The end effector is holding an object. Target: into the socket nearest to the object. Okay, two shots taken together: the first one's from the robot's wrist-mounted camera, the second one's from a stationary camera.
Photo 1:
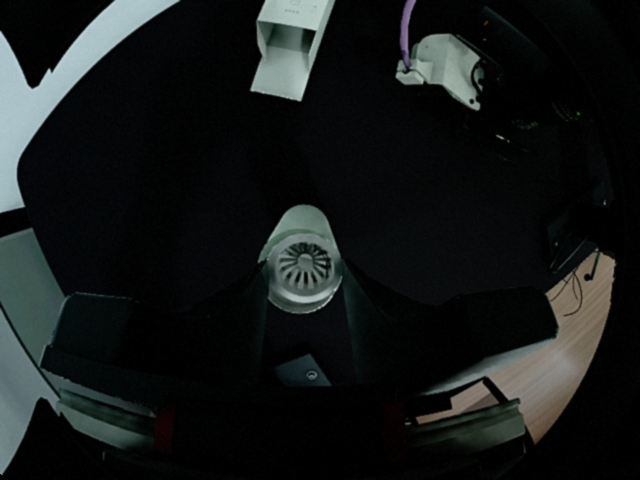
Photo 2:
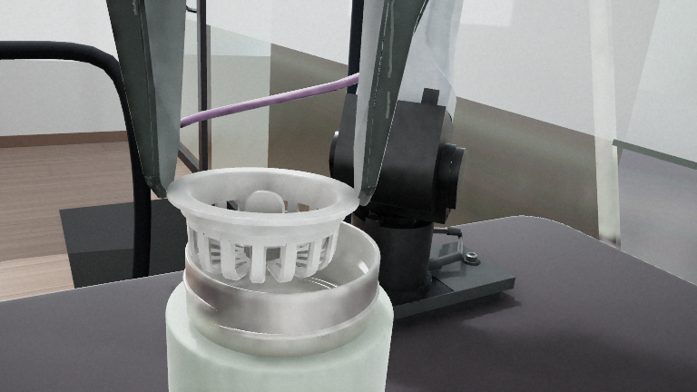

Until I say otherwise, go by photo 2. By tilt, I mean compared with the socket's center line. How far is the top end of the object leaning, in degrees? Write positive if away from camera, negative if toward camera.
+4°

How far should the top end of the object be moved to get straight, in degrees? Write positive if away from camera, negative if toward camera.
-4°

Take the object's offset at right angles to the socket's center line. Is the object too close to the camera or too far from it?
Too close
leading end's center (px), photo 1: (305, 259)
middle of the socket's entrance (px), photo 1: (298, 279)
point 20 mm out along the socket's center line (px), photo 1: (297, 293)
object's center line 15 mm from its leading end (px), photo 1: (304, 268)
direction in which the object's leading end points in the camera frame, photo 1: [-0.03, -0.31, 0.95]
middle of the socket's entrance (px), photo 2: (285, 246)
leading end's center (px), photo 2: (262, 259)
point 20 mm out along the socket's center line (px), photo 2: (288, 173)
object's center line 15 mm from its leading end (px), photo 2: (265, 198)
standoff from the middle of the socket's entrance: 3 mm
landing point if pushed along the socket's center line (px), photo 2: (262, 273)
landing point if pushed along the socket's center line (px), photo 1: (305, 257)

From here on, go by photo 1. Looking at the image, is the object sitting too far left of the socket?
No
